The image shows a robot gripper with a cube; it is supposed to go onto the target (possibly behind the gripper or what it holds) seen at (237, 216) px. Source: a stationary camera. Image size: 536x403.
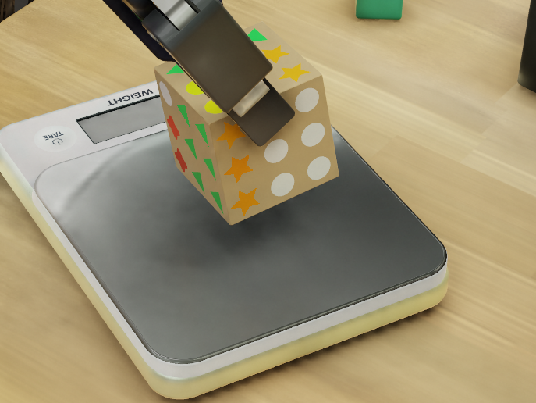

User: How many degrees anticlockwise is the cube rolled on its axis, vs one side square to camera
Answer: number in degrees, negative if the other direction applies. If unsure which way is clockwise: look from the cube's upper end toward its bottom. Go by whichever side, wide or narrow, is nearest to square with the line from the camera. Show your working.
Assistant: Across its bottom, its midline runs from (202, 196) to (309, 147)
Square to the camera, that would run from (196, 183) to (316, 159)
So it's rolled about 21° anticlockwise
Answer: 21

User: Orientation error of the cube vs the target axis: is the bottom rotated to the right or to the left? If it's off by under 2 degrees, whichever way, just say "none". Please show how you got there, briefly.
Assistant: Bottom at (256, 171)
10 mm back along its center line: (253, 154)
If it were straight, that would be at (257, 154)
The difference has a component of 3.8 px to the left
At about 2.23 px/mm, that's 3.8 / 2.23 = 1.7 mm
Its upper end leans asin(1.7 / 10) = 10° that way, so its bottom points to the right
Answer: Right

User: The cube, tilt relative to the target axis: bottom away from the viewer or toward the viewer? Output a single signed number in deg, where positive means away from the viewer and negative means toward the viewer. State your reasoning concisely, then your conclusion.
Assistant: Bottom at (256, 171)
10 mm back along its center line: (253, 154)
If it were straight, that would be at (257, 154)
The difference has a component of 0.4 px away from the viewer
At about 1.38 px/mm, that's 0.4 / 1.38 = 0.3 mm
Its upper end leans asin(0.3 / 10) = 2° that way, so its bottom points toward the viewer
Answer: -2

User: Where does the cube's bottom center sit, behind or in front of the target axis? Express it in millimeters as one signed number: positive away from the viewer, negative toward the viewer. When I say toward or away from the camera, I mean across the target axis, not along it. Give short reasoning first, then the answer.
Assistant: Bottom at (256, 171), target at (237, 216)
Gap along the axis ≈ 27.0 mm
Pushed straight on, it lands at (255, 217)
Its miss has a component of 0.3 px toward the viewer
Scale that way ≈ 1.4 px/mm
Offset = 0.3 / 1.4 = 0.2 mm
Answer: -0.2
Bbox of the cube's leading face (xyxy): [176, 120, 339, 226]
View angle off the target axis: 50 degrees
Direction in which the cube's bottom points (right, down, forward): [0.14, 0.79, 0.60]
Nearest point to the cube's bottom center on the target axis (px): (237, 171)
